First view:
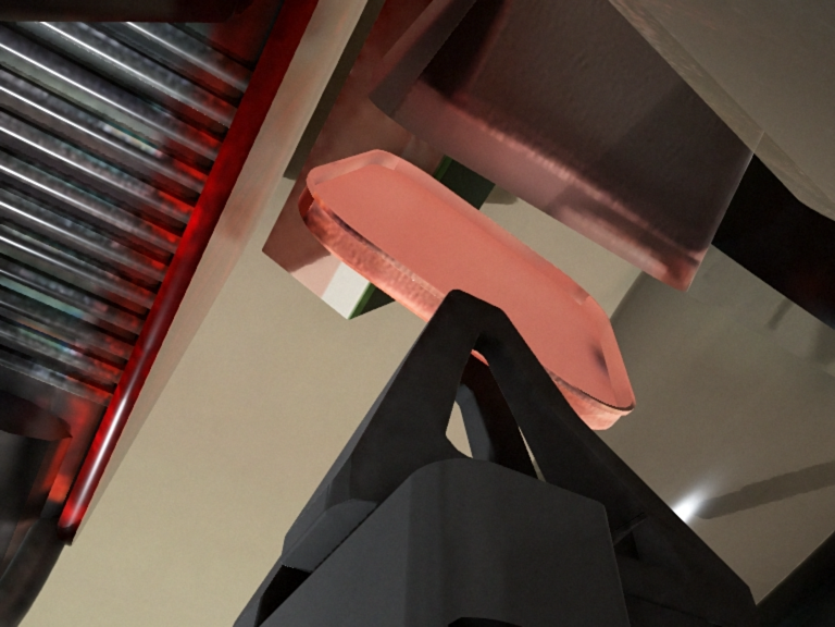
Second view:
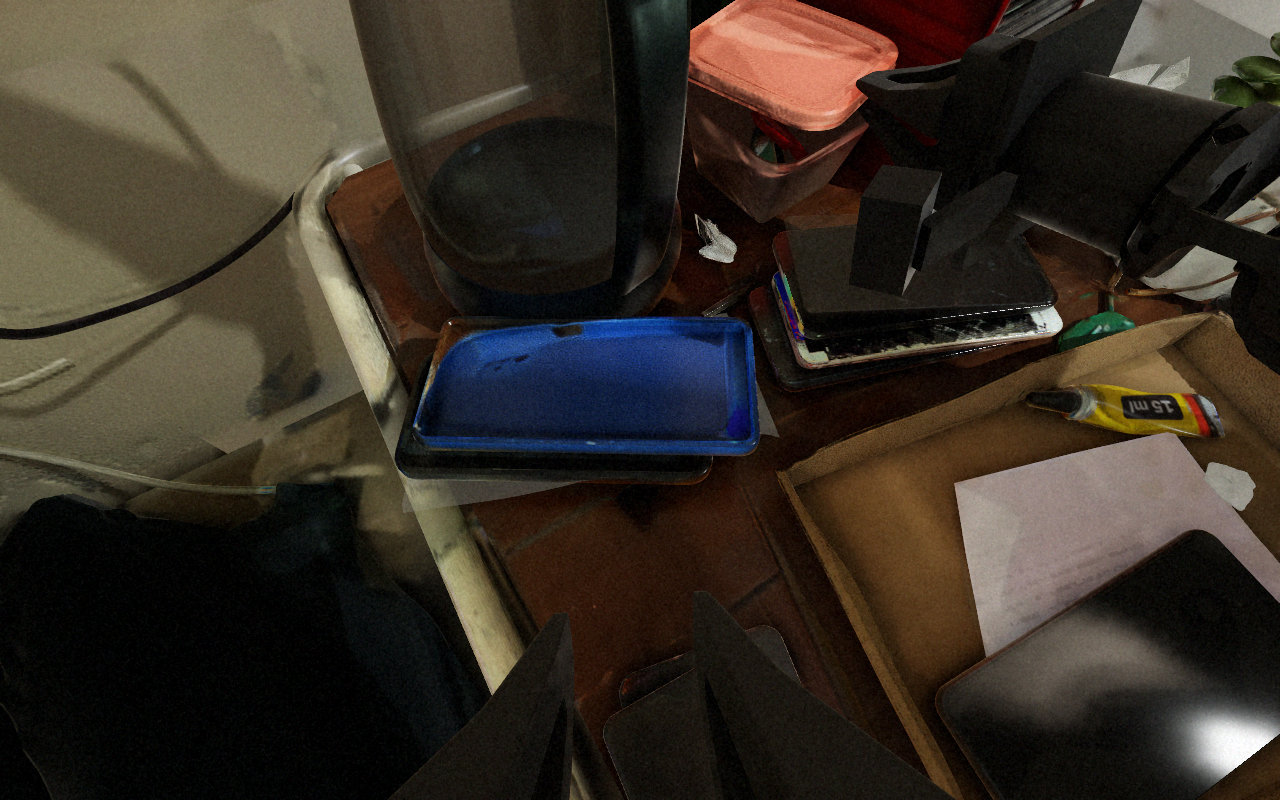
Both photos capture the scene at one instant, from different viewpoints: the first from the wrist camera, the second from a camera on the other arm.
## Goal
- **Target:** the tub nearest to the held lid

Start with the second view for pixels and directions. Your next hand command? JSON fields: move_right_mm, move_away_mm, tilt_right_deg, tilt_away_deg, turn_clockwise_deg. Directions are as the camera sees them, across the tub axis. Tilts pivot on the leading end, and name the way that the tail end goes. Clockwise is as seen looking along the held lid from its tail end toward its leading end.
{"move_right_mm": 1.5, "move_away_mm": 8.1, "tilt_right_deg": -1, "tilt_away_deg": -3, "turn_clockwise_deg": 15}
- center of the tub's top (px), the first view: x=513, y=165
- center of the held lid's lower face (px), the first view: x=486, y=256
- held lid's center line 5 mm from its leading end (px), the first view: x=476, y=268
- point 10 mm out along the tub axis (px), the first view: x=495, y=194
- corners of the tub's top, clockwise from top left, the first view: x=373, y=62, x=592, y=196, x=714, y=312, x=362, y=106
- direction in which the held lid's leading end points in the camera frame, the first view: [0.55, -0.75, -0.37]
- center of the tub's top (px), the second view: x=778, y=98
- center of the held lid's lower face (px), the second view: x=784, y=62
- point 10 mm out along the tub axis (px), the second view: x=782, y=83
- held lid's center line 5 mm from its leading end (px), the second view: x=786, y=53
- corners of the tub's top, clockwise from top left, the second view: x=668, y=89, x=778, y=36, x=892, y=108, x=778, y=174
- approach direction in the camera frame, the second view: [0.01, 0.47, 0.88]
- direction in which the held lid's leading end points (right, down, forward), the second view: [-0.03, 0.51, 0.86]
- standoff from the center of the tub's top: 27.4 mm
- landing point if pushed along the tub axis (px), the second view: x=774, y=106
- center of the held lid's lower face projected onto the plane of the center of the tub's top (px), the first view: x=536, y=181

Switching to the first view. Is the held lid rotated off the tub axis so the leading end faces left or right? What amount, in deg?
3 deg right

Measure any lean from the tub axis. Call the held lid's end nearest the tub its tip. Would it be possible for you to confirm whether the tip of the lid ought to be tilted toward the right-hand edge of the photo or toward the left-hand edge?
It ought to be tilted toward the left-hand edge.
